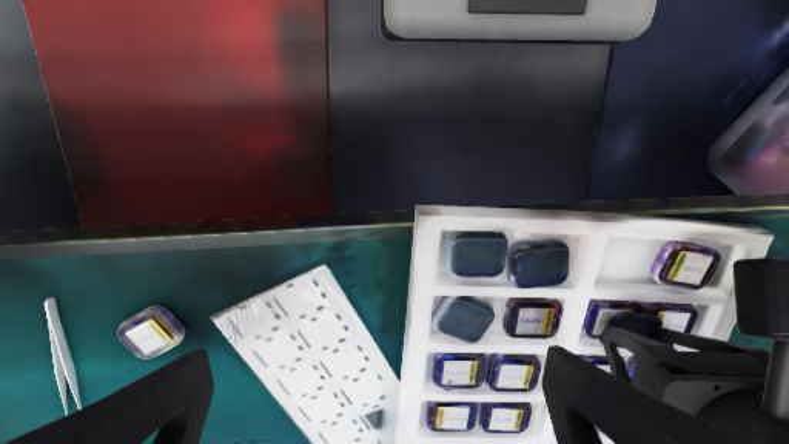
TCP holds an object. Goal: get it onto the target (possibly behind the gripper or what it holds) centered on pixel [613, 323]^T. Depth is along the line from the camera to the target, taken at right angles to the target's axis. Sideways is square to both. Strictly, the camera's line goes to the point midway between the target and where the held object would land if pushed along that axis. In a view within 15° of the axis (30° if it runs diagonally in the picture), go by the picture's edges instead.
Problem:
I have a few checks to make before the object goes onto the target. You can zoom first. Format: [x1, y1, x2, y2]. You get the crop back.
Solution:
[510, 250, 670, 410]
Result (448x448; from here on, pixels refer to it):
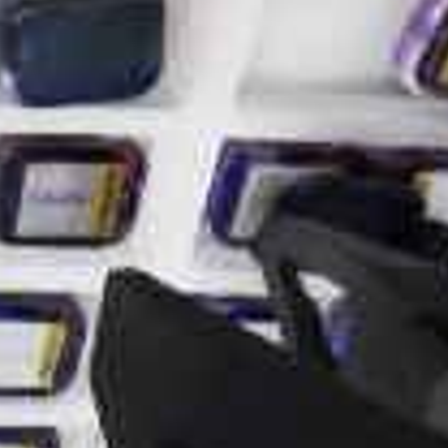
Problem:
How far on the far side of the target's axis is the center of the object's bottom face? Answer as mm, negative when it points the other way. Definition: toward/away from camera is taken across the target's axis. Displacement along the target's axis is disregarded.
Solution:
+13
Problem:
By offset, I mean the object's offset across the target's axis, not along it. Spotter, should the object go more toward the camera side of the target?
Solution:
Yes
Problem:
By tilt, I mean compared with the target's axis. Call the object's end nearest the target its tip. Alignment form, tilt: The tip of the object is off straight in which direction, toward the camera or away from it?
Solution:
The tip is off straight by 5° toward the camera.
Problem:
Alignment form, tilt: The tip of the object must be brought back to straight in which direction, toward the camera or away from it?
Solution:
The tip must be brought back 5° away from the camera.
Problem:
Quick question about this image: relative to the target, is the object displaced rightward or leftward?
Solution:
It's displaced rightward.
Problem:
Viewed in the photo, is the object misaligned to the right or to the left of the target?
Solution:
Right
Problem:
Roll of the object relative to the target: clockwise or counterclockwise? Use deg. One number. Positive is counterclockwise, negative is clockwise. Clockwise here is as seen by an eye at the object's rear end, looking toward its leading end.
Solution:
-9
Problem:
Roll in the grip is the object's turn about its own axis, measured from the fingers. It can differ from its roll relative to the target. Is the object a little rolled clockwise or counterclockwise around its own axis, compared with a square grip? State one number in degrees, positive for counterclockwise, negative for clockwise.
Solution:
-7
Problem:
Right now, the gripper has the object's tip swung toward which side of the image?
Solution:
Right
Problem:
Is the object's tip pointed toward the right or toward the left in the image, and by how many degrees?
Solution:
Toward the right, 5°
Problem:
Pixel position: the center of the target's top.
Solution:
(288, 206)
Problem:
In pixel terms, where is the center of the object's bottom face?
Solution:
(336, 226)
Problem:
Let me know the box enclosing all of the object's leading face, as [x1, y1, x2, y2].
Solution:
[236, 166, 439, 282]
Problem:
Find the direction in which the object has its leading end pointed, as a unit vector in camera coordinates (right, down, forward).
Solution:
[-0.03, -0.50, 0.87]
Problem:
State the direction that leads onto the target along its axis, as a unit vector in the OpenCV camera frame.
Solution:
[-0.04, -0.38, 0.92]
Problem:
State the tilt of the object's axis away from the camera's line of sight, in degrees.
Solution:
52 degrees
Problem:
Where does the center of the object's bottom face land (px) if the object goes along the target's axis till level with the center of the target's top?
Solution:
(329, 218)
